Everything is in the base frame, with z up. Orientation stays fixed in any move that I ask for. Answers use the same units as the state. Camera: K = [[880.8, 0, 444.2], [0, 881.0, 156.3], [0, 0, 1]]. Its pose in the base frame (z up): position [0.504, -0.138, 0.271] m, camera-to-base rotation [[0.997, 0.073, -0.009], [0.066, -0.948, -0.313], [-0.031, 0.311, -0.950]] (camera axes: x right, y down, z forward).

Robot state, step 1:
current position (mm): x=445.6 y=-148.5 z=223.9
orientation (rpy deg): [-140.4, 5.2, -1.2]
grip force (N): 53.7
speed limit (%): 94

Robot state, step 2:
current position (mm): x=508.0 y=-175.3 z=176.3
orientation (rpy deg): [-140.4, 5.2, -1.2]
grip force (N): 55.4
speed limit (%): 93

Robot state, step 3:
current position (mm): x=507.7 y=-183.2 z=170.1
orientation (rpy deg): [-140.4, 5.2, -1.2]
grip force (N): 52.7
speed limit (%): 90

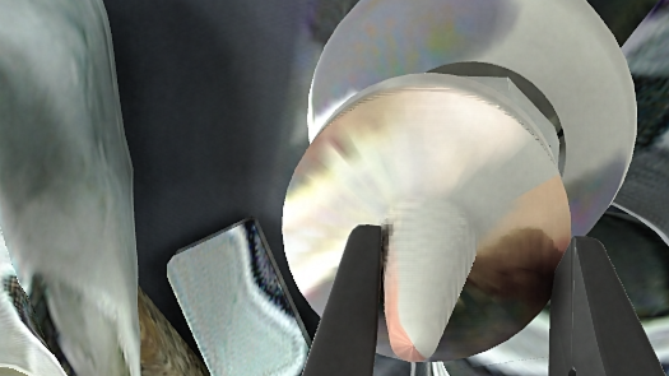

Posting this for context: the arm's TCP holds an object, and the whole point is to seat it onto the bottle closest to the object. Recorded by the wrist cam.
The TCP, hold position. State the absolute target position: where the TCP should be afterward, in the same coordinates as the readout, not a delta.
x=507.7 y=-183.2 z=170.1
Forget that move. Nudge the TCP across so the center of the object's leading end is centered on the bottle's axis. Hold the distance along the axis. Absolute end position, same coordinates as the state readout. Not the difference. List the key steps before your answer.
Now at x=507.7 y=-183.2 z=170.1
Move by x=5.9 y=-4.0 z=0.0
x: 507.7 + 5.9 = 513.6
y: -183.2 - 4.0 = -187.2
z: 170.1 + 0.0 = 170.1
So: x=513.6 y=-187.2 z=170.1
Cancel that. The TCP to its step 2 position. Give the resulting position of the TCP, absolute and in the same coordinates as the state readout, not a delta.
x=508.0 y=-175.3 z=176.3
